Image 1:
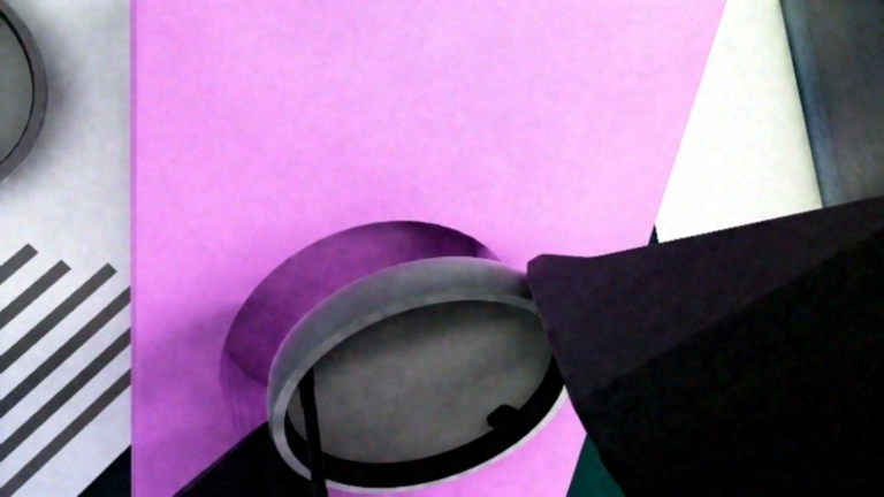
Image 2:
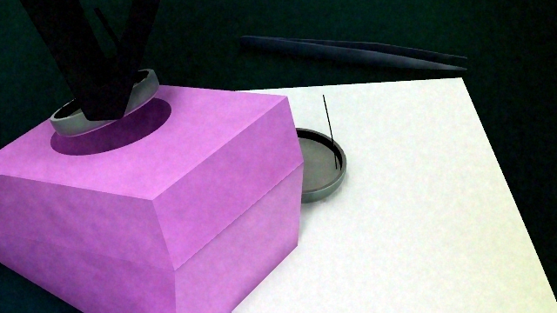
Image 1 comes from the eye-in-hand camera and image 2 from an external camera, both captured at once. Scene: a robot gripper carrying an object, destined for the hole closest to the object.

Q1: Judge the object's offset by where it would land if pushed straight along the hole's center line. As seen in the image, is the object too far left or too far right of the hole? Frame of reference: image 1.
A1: Too far right
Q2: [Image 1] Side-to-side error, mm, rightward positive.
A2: 5 mm
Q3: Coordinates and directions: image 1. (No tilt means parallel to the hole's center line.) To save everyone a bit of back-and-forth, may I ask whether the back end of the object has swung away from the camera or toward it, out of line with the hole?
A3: Away
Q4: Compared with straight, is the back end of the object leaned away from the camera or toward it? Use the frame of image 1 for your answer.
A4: Away from the camera
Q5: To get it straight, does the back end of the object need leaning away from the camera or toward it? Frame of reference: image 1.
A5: Toward the camera
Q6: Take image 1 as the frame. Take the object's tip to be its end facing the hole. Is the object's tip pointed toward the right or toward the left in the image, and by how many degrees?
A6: Toward the right, 7°
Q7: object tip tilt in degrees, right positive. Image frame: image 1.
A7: 7
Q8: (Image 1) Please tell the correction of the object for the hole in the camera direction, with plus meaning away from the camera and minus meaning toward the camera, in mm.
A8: +4 mm
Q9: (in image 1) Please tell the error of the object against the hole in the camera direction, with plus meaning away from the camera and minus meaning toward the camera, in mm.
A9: -4 mm
